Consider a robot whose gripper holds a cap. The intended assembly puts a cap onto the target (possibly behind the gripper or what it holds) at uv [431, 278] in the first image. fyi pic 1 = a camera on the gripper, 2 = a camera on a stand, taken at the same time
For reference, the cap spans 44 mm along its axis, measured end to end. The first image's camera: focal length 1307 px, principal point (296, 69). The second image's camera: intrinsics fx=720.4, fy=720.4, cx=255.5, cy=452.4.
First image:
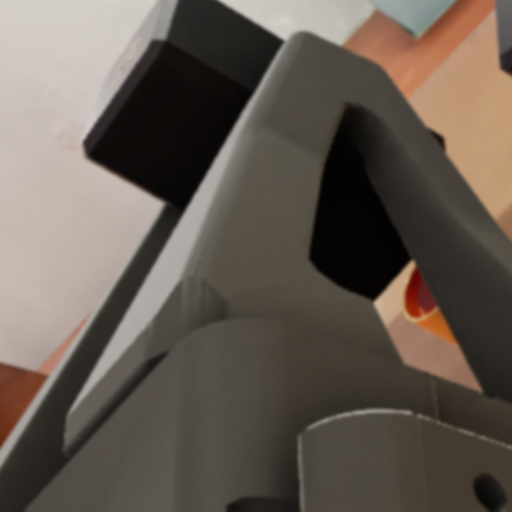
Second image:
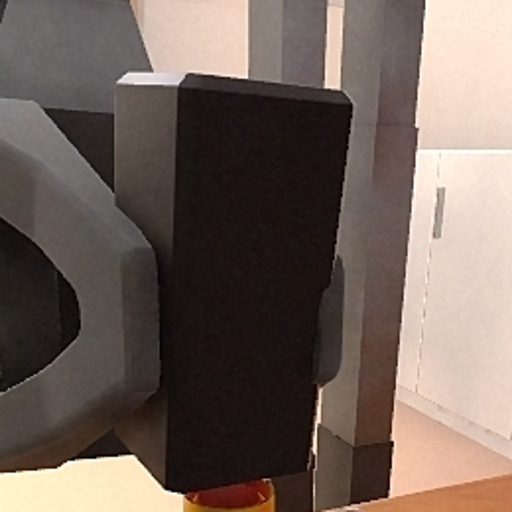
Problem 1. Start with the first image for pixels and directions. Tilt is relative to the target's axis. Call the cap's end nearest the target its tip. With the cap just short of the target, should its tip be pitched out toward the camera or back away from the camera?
Back away from the camera

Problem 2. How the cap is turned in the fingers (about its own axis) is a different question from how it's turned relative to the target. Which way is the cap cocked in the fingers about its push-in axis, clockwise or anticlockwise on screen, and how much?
anticlockwise, 8°

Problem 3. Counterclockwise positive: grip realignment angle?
-8°

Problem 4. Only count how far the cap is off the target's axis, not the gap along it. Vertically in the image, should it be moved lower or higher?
Lower
